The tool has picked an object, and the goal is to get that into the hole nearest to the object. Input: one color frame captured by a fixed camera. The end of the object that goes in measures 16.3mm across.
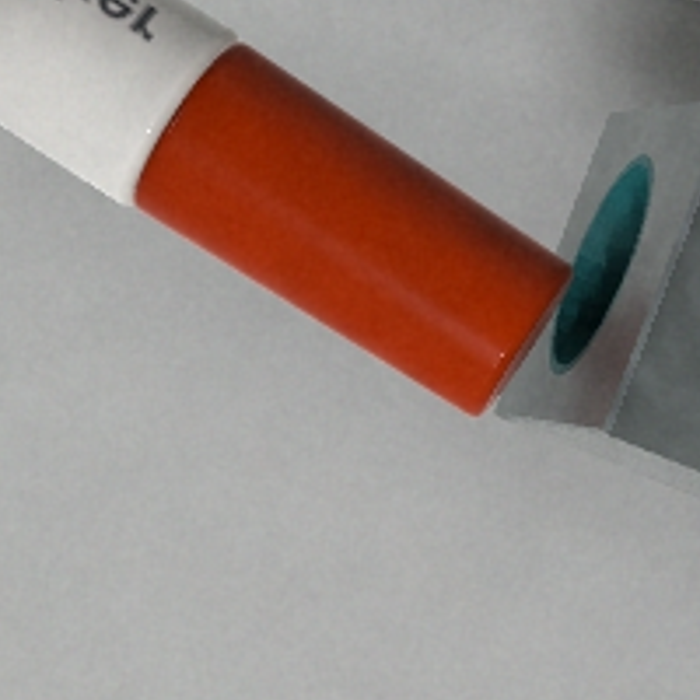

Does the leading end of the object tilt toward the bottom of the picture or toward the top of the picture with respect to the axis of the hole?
Down
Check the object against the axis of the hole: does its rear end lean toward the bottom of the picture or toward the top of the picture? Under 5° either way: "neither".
Up
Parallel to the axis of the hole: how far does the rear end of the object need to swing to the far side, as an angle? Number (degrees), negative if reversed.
-17
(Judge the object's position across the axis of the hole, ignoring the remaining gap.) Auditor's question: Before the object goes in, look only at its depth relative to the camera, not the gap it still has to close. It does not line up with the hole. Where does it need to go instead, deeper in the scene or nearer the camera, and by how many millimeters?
Deeper in the scene, 8.9 mm
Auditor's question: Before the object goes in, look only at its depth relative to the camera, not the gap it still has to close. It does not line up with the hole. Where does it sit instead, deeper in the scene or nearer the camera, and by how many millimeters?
Nearer the camera, 8.9 mm
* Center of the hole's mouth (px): (600, 264)
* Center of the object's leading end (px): (528, 345)
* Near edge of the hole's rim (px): (625, 273)
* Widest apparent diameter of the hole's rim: 217 px
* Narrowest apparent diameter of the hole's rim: 51 px
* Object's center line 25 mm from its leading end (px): (282, 185)
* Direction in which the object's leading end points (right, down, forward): [0.83, 0.55, -0.12]
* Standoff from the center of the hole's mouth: 5.3 mm
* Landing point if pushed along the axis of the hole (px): (584, 368)
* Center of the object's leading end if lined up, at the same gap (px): (545, 242)
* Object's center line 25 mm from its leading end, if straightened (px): (257, 236)
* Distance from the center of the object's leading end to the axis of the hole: 12.5 mm
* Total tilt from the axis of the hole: 20°
